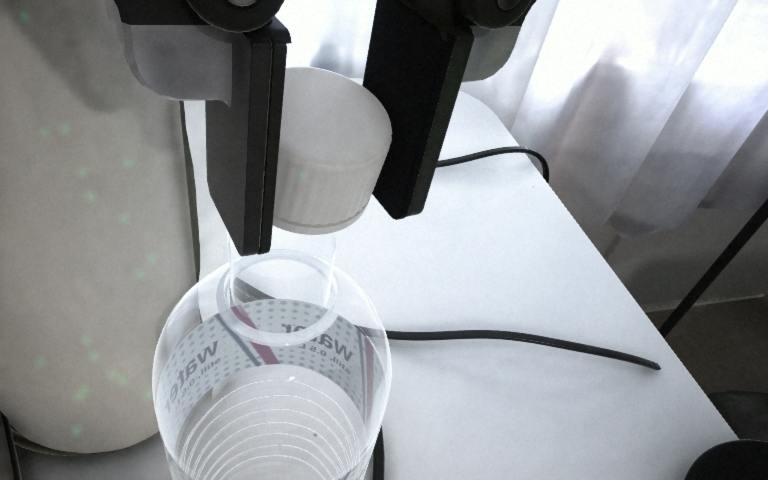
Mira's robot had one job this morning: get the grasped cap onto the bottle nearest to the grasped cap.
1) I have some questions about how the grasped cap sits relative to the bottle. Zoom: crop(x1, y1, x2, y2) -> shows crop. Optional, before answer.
crop(110, 30, 440, 360)
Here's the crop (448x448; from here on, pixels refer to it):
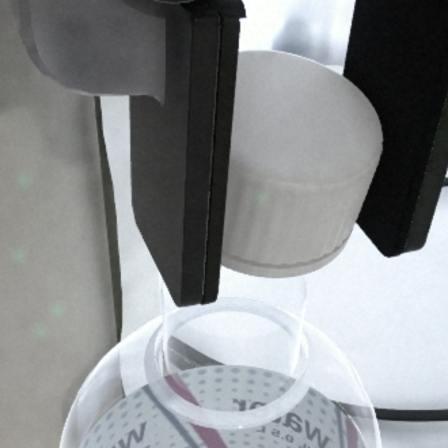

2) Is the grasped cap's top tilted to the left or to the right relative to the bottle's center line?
Right

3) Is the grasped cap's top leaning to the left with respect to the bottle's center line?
No

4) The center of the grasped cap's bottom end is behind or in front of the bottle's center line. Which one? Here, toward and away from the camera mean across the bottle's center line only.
Behind

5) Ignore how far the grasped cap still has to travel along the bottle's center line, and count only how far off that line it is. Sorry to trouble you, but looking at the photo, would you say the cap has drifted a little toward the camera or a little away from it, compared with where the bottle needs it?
away

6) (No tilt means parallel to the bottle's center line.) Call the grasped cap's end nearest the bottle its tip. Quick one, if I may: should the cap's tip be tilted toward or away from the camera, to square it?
Toward

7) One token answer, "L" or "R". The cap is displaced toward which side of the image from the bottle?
R

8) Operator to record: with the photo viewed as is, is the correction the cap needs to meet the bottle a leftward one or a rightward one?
Leftward
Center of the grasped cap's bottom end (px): (263, 204)
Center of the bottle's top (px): (236, 284)
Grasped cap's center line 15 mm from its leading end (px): (282, 128)
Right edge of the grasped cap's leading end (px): (352, 218)
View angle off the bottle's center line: 46.5°
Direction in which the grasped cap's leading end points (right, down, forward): [-0.28, 0.59, 0.76]
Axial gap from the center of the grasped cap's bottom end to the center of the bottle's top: 12 mm
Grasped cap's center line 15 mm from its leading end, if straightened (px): (270, 115)
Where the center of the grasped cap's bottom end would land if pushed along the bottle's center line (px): (259, 263)
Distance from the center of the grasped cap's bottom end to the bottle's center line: 6 mm
